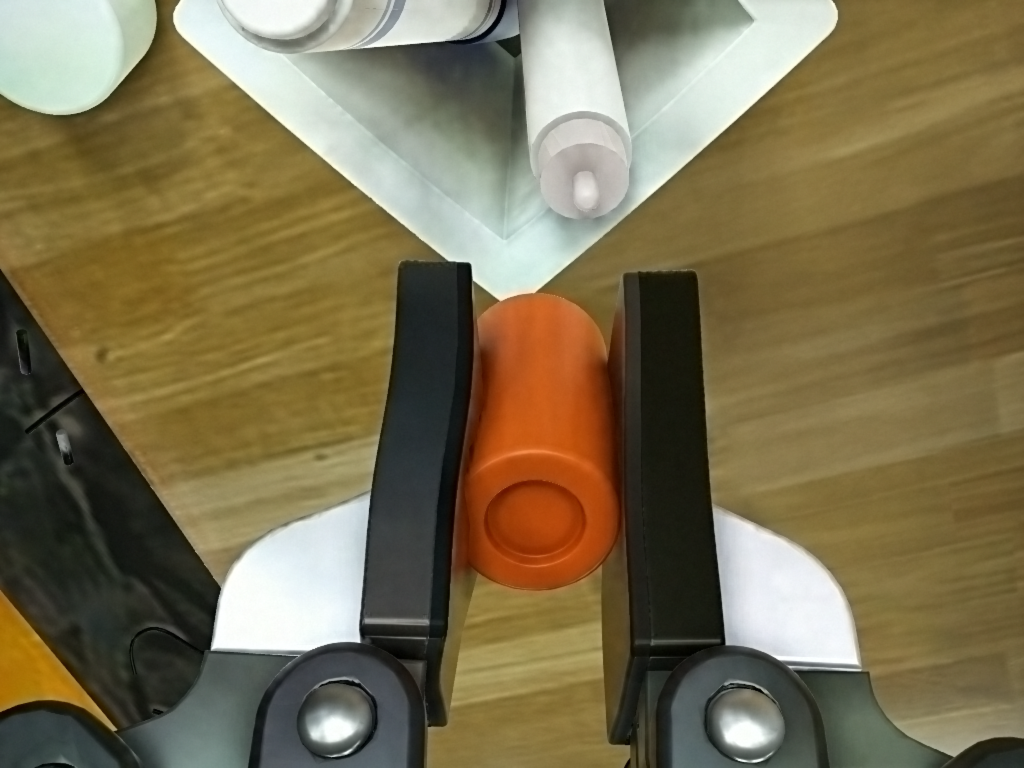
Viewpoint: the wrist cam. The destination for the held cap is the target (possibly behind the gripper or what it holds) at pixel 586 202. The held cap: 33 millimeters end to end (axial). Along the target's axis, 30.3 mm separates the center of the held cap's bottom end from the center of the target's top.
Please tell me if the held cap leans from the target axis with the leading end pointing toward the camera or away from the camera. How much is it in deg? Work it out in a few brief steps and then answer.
If it were straight, the held cap would be seen about 34° from end-on
It's seen about 25° from end-on
Its tail end leans 34 - 25 = 9° toward the camera, so its leading end points away from the camera
Answer: away, 9°

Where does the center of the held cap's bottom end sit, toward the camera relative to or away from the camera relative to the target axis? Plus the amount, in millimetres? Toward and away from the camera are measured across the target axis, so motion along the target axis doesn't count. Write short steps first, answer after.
Leading end at (534, 358), target at (586, 202)
Gap along the axis ≈ 30.3 mm
Pushed straight on, it lands at (537, 230)
Its miss has a component of 26.3 px away from the camera
Scale that way ≈ 6.82 px/mm
Offset = 26.3 / 6.82 = 3.9 mm
Answer: away, 3.9 mm

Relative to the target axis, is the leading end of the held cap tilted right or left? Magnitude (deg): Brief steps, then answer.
Leading end at (534, 358)
30 mm back along its center line: (534, 505)
If it were straight, that would be at (530, 548)
The difference has a component of 6.0 px right
At about 11.35 px/mm, that's 6.0 / 11.35 = 0.5 mm
Its tail end leans asin(0.5 / 30) = 1° that way, so its leading end points left
Answer: left, 1°

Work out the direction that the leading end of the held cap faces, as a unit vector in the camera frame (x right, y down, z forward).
[0.02, -0.45, 0.89]

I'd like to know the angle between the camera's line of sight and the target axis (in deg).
27°

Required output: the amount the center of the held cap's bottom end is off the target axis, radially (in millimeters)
7.6 mm
